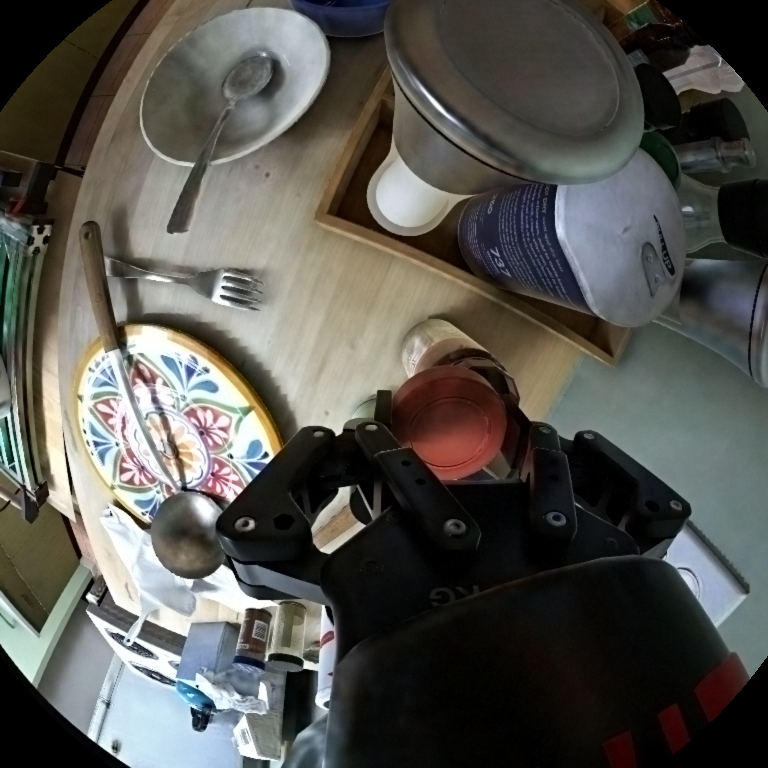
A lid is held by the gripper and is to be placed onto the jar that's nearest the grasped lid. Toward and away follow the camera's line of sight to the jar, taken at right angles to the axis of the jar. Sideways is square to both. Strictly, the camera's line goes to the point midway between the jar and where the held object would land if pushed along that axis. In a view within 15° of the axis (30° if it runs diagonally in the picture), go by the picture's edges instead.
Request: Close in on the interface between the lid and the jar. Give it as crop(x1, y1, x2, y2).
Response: crop(320, 290, 580, 550)
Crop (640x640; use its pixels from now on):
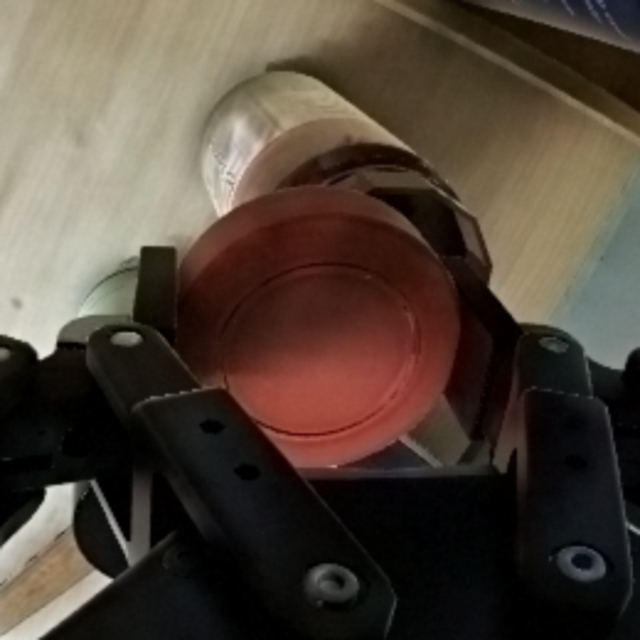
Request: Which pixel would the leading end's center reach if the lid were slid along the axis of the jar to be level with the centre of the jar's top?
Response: (296, 295)
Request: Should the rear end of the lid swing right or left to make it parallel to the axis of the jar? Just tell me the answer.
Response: Right
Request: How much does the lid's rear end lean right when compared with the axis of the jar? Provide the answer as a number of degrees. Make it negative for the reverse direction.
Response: -4
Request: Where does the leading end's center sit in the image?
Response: (306, 316)
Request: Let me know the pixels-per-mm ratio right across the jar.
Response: 4.7
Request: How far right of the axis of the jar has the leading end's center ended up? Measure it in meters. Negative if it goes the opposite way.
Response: -0.017
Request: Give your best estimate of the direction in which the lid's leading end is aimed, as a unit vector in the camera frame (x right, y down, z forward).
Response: [0.00, -0.40, 0.91]
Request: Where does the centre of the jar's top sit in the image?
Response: (389, 294)
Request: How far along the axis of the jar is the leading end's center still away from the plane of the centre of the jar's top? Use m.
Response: 0.009 m
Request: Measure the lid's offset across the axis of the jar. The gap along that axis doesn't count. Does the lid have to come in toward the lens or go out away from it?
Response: out
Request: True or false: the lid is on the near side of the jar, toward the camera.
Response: True
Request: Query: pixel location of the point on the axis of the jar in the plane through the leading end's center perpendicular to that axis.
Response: (404, 314)
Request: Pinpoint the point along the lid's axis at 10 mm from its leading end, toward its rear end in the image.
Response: (314, 343)
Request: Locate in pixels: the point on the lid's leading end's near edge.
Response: (234, 207)
